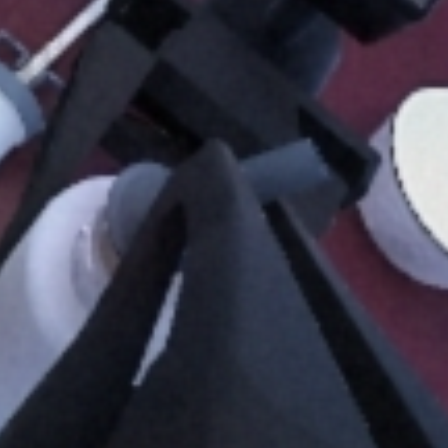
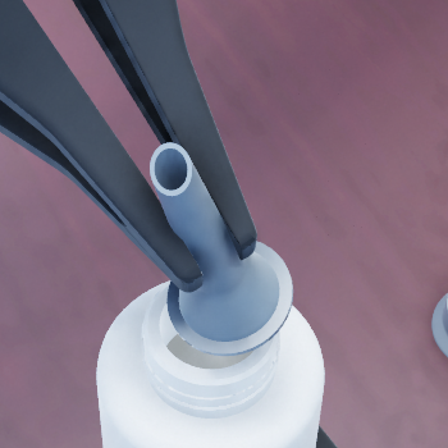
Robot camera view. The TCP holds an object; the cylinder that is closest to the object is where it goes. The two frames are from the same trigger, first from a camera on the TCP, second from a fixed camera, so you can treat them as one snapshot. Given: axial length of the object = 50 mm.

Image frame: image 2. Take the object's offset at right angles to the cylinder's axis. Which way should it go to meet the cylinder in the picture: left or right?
Left

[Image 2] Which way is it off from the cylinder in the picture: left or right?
Right

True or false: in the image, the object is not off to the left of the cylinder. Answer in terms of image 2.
True

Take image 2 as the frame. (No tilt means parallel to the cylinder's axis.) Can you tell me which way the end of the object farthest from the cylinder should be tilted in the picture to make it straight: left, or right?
Right

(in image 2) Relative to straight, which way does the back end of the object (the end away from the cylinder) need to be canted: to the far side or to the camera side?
Far side

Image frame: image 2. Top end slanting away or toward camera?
toward

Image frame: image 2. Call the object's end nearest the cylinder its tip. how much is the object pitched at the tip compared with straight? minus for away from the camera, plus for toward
-8.7°
